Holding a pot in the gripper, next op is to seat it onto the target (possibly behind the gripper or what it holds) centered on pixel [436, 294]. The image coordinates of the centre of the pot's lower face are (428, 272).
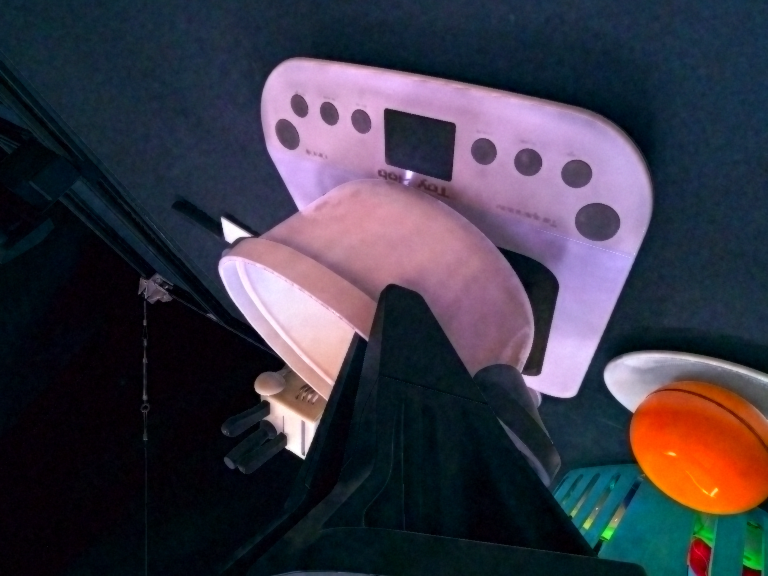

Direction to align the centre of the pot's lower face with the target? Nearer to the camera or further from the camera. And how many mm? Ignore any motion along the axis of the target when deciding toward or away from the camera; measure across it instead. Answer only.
40.5 mm further

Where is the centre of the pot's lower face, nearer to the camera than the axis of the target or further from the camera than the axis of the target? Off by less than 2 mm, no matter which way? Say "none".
nearer

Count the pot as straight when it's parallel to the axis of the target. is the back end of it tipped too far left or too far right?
left

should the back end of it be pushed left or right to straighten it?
right

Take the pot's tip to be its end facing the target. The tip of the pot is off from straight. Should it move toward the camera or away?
toward
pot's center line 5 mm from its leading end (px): (421, 280)
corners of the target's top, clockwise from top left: (264, 150), (634, 261), (571, 408), (349, 308)
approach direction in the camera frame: [0.50, -0.78, 0.37]
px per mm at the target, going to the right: 2.0
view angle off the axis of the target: 65.7 degrees
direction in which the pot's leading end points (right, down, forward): [0.61, -0.69, 0.40]
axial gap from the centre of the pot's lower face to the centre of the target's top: 11.3 mm
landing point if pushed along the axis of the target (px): (440, 252)
